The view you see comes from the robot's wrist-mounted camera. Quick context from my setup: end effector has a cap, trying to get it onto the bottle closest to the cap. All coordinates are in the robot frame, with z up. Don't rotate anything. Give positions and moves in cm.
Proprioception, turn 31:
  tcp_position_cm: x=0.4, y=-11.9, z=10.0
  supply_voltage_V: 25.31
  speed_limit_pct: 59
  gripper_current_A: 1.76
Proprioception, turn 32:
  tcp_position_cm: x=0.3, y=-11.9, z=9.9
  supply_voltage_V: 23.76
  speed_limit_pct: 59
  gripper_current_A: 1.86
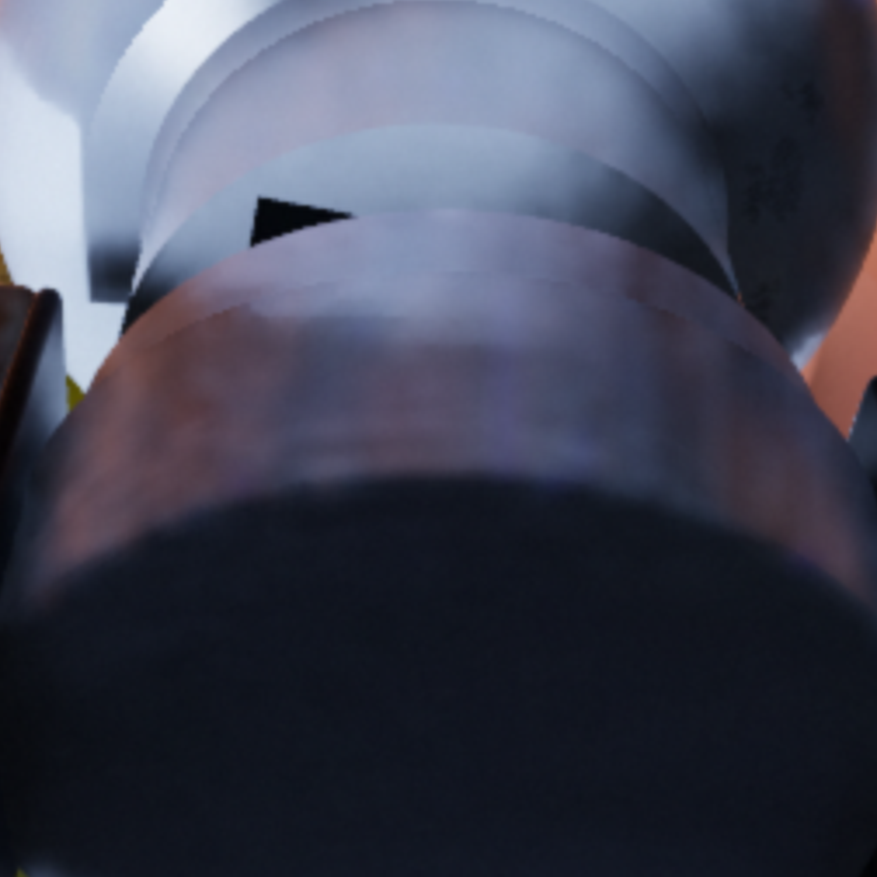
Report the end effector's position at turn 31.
x=0.4, y=-11.9, z=10.0
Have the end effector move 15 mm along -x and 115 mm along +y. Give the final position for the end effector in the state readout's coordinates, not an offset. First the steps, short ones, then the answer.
Now at x=0.3, y=-11.9, z=9.9
Move by x=-1.5, y=11.5, z=0.0
x: 0.3 - 1.5 = -1.2
y: -11.9 + 11.5 = -0.4
z: 9.9 + 0.0 = 9.9
Answer: x=-1.2, y=-0.4, z=9.9
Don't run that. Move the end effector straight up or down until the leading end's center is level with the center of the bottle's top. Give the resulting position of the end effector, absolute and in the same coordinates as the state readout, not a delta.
x=0.3, y=-11.9, z=9.4
